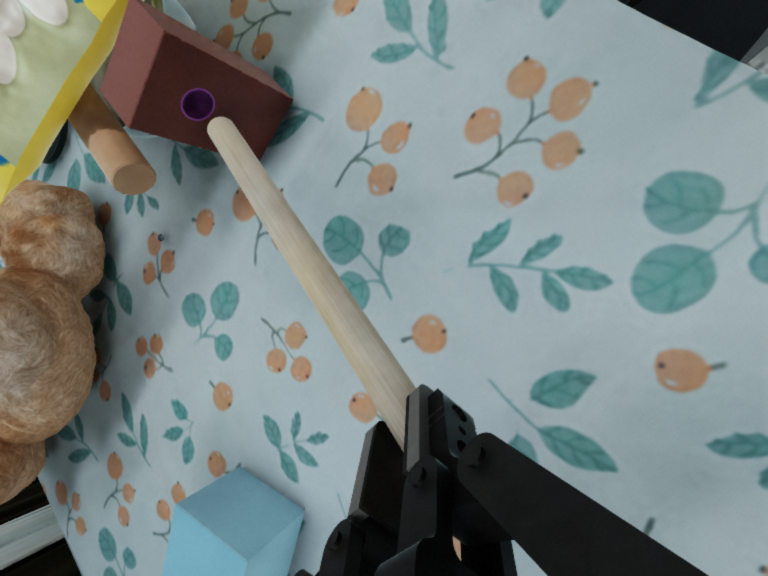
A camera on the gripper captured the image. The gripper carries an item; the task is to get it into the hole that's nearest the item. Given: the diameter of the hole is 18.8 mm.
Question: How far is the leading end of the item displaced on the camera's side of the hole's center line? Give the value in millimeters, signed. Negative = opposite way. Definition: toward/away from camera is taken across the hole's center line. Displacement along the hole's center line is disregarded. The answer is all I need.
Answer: -6.6
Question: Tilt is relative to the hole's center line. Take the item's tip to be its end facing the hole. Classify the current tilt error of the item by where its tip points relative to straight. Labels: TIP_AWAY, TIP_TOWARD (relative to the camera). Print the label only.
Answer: TIP_AWAY
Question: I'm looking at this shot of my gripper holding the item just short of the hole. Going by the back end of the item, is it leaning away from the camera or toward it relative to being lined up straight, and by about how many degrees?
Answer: Toward the camera, 9°
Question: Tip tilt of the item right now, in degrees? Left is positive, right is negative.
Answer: -5°
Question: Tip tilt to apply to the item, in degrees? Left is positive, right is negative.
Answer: +5°
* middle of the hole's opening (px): (198, 104)
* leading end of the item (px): (221, 129)
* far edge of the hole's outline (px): (207, 115)
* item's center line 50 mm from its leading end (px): (251, 175)
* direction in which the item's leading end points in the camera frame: [-0.54, -0.72, 0.44]
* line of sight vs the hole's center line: 38°
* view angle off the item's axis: 32°
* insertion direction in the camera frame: [-0.64, -0.71, 0.29]
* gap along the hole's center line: 19.1 mm
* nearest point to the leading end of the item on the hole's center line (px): (213, 122)
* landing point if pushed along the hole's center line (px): (205, 111)
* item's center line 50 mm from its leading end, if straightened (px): (264, 178)
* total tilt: 11°
